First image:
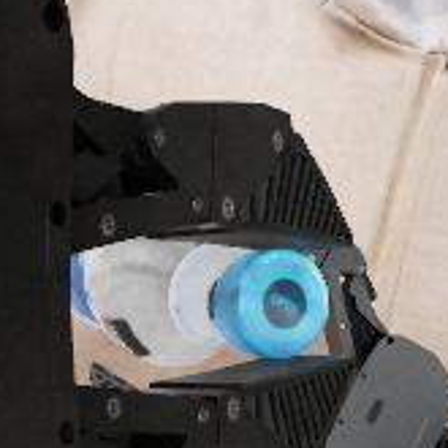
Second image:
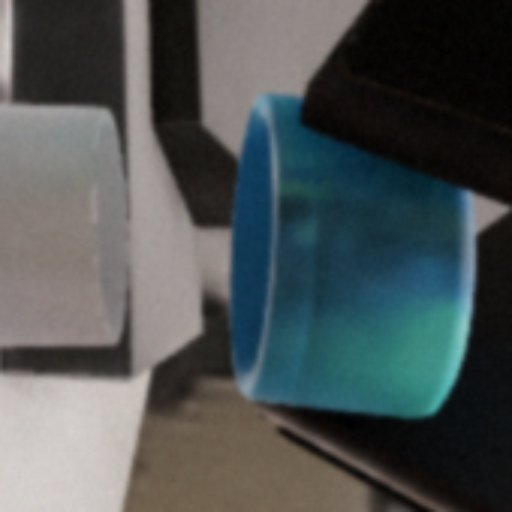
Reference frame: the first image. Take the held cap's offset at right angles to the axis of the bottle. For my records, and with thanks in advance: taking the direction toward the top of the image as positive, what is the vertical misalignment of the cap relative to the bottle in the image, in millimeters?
+1.9 mm
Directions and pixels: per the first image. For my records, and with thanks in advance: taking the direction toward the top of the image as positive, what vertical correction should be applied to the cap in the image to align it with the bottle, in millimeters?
-1.9 mm
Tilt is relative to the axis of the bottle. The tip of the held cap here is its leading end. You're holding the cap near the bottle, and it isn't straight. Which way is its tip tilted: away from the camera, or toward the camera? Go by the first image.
away
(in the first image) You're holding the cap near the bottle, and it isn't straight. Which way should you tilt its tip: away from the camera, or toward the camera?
toward
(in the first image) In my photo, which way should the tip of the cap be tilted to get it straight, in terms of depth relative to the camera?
Toward the camera
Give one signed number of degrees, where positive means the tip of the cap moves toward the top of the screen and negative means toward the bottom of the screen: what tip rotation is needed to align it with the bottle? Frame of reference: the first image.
7.9
